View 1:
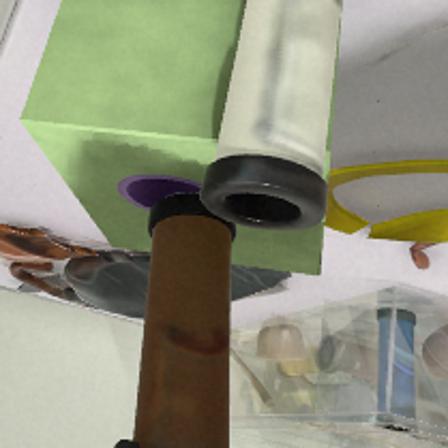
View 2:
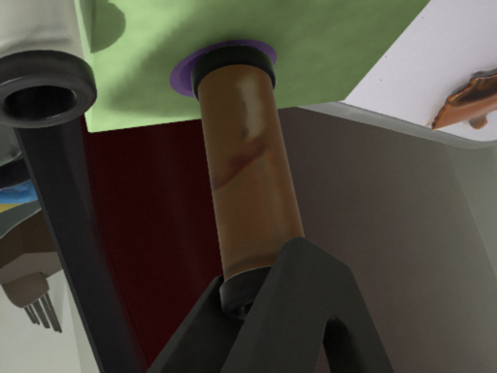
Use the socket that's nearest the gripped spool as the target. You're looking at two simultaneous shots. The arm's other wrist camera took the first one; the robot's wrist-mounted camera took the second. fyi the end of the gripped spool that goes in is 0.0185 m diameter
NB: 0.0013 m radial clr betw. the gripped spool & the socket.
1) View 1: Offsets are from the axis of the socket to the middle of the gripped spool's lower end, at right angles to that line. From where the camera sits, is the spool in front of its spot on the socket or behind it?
in front
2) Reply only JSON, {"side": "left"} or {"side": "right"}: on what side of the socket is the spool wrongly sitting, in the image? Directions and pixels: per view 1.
{"side": "right"}
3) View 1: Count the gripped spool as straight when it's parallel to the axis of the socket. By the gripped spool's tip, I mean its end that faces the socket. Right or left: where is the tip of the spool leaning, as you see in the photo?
left
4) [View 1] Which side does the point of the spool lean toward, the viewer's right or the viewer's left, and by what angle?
The viewer's left, 6°
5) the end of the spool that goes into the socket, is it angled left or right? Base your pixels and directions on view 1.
left
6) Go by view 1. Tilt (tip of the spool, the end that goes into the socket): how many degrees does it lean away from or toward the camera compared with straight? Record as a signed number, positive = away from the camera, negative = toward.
12°
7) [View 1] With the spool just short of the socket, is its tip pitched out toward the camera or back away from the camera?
Back away from the camera
